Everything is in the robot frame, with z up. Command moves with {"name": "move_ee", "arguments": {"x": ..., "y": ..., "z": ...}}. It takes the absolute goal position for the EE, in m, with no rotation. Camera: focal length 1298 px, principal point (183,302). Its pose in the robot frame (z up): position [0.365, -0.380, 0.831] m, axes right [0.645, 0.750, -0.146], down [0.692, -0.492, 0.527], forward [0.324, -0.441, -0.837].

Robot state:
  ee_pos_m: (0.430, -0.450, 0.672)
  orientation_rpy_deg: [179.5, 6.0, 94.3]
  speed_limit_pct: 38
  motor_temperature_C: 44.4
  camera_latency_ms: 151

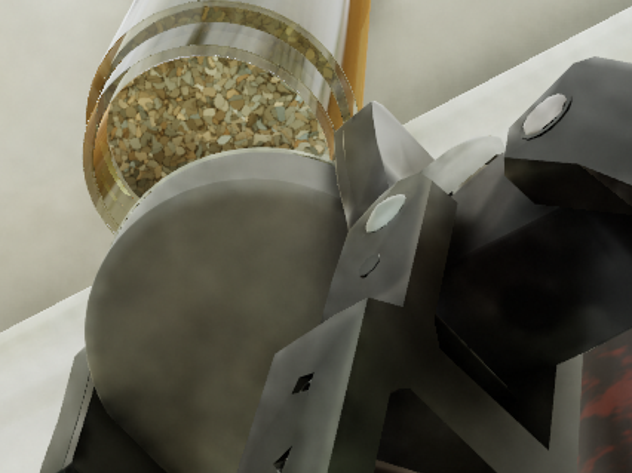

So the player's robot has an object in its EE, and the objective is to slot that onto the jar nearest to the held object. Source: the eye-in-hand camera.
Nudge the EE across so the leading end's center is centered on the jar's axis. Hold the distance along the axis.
{"name": "move_ee", "arguments": {"x": 0.417, "y": -0.454, "z": 0.672}}
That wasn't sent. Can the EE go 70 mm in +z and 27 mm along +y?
{"name": "move_ee", "arguments": {"x": 0.430, "y": -0.423, "z": 0.742}}
